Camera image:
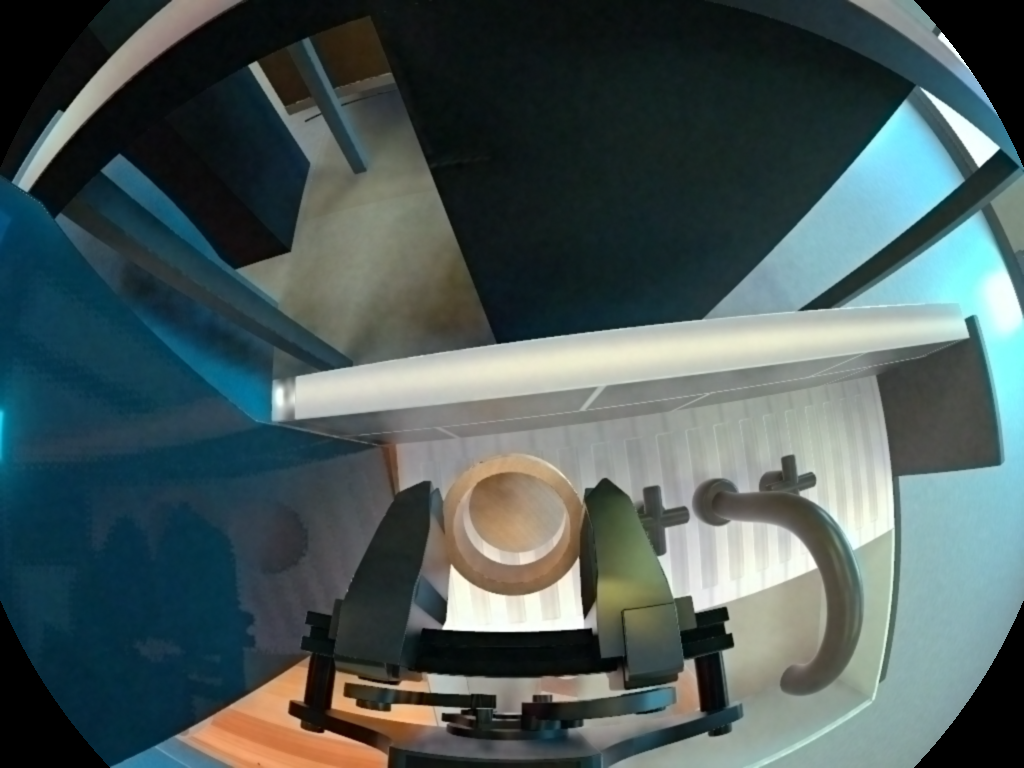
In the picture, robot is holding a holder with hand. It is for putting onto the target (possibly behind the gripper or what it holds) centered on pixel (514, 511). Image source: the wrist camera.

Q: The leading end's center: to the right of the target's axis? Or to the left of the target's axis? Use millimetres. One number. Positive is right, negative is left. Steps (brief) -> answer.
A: Leading end at (514, 517), target at (514, 511)
Gap along the axis ≈ 30.0 mm
Pushed straight on, it lands at (517, 508)
Its miss has a component of 2.7 px right
Scale that way ≈ 2.56 px/mm
Offset = 2.7 / 2.56 = 1.1 mm
Final answer: +1.1

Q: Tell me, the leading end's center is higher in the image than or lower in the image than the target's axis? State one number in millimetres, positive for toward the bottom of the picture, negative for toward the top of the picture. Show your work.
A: Leading end at (514, 517), target at (514, 511)
Gap along the axis ≈ 30.0 mm
Pushed straight on, it lands at (517, 508)
Its miss has a component of 3.7 px toward the top of the picture
Scale that way ≈ 2.5 px/mm
Offset = 3.7 / 2.5 = 1.5 mm
Final answer: -1.5

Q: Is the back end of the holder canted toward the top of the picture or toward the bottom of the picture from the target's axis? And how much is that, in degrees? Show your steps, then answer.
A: Leading end at (514, 517)
10 mm back along its center line: (512, 524)
If it were straight, that would be at (512, 521)
The difference has a component of 3.4 px toward the bottom of the picture
At about 3.37 px/mm, that's 3.4 / 3.37 = 1.0 mm
Its back end leans asin(1.0 / 10) = 6° that way, so its leading end points toward the top of the picture
Final answer: Down, 6°
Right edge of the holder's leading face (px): (579, 516)
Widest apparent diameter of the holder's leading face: 129 px
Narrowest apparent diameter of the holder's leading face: 123 px
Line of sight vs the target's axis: 7°
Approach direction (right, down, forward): [0.04, 0.22, 0.97]
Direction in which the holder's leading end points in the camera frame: [0.05, 0.12, 0.99]
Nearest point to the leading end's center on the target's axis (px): (510, 522)
